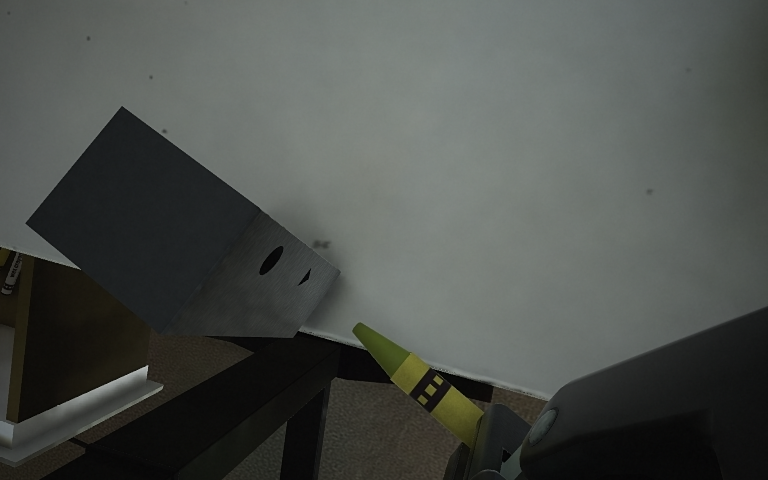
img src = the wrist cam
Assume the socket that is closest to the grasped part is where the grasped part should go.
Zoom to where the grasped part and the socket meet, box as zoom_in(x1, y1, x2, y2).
zoom_in(250, 200, 520, 470)
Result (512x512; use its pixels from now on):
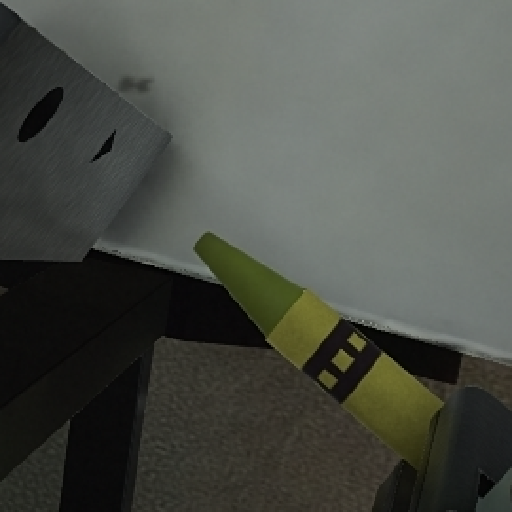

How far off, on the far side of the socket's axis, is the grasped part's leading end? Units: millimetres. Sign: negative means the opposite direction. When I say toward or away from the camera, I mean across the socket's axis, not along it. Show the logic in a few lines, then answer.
Leading end at [200, 239], socket at [41, 115]
Gap along the axis ≈ 22.4 mm
Pushed straight in, it lands at [57, 131]
Its miss has a component of 23.0 px to the far side
Scale that way ≈ 2.47 px/mm
Offset = 23.0 / 2.47 = 9.3 mm
Answer: 9.3

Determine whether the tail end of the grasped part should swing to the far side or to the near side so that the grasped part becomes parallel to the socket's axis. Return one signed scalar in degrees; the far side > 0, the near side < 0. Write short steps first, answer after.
If it were straight, the grasped part would be seen about 83° from end-on
It's seen about 82° from end-on
Its tail end leans 83 - 82 = 1° to the near side, so its leading end points to the far side
Answer: 1

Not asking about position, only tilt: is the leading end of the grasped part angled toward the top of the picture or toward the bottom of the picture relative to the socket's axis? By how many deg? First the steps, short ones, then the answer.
Leading end at [200, 239]
30 mm back along its center line: [397, 408]
If it were straight, that would be at [405, 395]
The difference has a component of 15.3 px toward the bottom of the picture
At about 8.81 px/mm, that's 15.3 / 8.81 = 1.7 mm
Its tail end leans asin(1.7 / 30) = 3° that way, so its leading end points toward the top of the picture
Answer: 3° up

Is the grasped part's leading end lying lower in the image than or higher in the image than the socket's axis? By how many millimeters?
0.4 mm lower

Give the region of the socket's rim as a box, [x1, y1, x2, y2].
[17, 87, 63, 142]

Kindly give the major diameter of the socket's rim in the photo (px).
69

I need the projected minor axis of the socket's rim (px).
21

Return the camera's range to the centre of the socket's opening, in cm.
12.4 cm

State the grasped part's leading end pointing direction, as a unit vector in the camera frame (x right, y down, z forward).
[-0.76, -0.61, 0.20]
